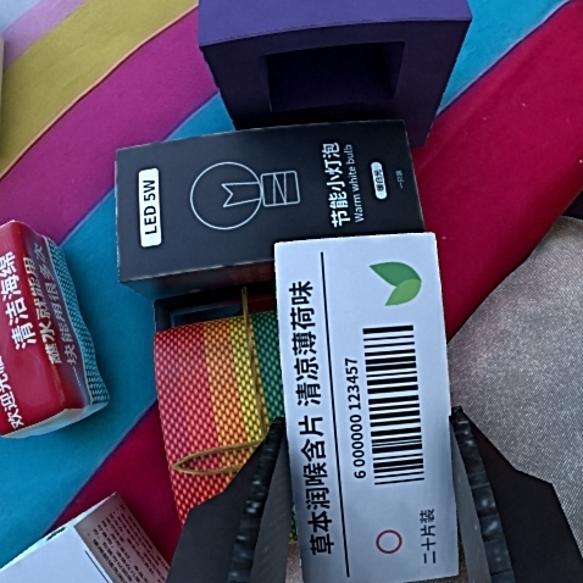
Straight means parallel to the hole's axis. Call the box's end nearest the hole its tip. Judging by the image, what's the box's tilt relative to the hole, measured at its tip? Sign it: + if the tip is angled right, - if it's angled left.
3°
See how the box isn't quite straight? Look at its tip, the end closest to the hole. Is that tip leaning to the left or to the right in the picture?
Right
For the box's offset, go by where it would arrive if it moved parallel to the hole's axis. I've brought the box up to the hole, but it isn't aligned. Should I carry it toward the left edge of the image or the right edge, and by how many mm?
The right edge, 0.7 mm
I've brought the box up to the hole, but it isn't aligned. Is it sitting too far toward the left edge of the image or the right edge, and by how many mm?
The left edge, 0.7 mm
